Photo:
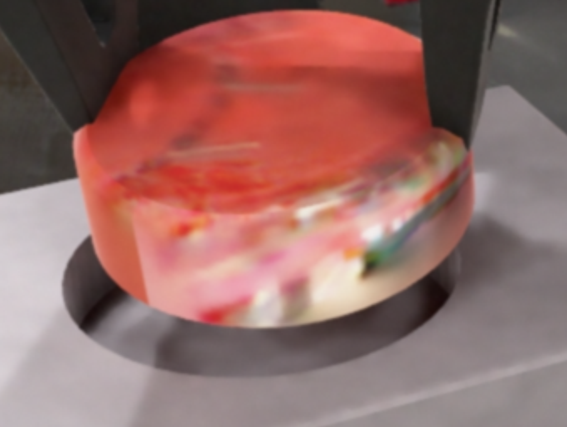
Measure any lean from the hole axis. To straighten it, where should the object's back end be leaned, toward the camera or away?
It should be leaned away from the camera.

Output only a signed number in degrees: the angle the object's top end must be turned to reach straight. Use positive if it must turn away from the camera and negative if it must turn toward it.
7

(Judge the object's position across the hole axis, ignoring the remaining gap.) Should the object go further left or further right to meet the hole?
left

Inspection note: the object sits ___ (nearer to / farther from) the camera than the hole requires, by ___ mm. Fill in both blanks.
Farther from, 2.8 mm

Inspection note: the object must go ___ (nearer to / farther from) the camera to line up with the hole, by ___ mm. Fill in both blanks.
Nearer to, 2.8 mm

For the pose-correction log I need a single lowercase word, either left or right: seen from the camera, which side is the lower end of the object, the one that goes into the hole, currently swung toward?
right

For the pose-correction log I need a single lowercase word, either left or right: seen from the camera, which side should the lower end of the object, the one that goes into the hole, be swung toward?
left
